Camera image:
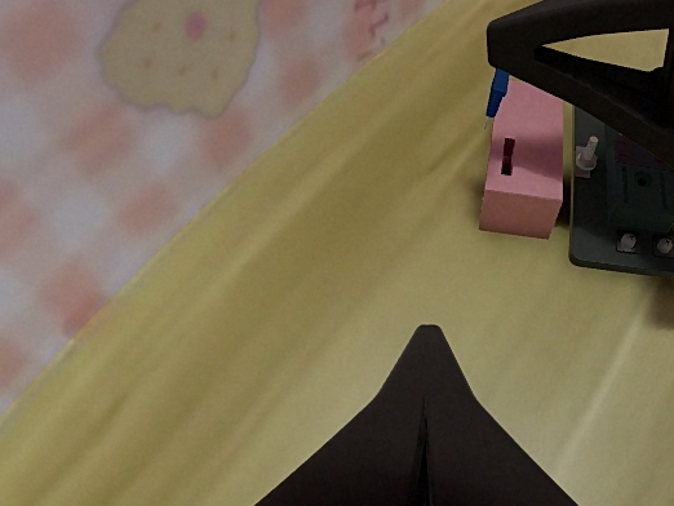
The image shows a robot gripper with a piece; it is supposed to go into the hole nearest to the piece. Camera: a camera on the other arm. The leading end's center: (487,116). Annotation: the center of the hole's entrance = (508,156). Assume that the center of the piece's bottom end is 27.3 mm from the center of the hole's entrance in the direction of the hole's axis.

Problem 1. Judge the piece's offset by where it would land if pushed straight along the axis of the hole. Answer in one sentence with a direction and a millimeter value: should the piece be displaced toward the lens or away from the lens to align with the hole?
It should be displaced 8 mm away from the lens.

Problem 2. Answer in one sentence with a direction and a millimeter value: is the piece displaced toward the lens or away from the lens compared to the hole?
It is displaced 8 mm toward the lens.

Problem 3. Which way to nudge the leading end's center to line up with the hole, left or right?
Right

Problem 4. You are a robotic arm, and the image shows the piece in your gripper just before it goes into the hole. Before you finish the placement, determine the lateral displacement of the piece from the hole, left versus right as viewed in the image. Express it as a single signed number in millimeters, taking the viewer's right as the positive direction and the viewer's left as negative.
-10 mm

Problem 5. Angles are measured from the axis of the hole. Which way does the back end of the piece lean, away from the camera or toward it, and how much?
Away from the camera, 7.1 degrees.

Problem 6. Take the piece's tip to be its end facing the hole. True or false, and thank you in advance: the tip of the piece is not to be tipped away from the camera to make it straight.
False

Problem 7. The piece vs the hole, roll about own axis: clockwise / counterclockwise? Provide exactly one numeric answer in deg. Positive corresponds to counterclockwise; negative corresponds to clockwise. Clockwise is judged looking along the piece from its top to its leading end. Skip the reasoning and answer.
-2.4

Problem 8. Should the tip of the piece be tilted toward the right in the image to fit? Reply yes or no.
yes
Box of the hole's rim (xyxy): [500, 137, 515, 175]
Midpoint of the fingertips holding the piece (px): (487,43)
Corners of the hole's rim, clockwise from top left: (504,137), (515,139), (511,175), (500,174)
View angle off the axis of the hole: 40.9 degrees
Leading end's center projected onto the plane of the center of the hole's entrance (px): (480,167)
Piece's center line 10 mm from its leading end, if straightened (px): (489,94)
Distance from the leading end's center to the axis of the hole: 12 mm
